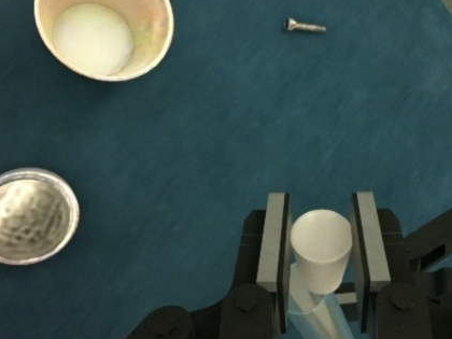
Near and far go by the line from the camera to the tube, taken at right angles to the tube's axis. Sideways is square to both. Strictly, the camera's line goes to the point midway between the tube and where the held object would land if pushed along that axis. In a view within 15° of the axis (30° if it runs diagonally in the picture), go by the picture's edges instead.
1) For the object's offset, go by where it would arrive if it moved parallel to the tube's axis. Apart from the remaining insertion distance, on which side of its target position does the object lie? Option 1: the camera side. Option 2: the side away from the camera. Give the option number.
1
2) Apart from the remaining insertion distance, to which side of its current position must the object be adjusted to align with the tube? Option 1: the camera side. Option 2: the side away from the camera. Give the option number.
2
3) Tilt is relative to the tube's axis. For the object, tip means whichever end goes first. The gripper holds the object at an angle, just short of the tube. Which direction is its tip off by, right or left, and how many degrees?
Left, 12.9 degrees
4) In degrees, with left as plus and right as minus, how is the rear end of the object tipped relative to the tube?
-12.9°
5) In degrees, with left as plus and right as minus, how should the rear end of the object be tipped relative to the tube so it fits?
+12.9°
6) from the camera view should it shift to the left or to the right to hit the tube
to the left
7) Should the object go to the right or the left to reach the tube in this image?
The left
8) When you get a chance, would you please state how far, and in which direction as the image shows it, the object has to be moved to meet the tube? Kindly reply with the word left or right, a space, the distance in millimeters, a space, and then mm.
left 8.4 mm
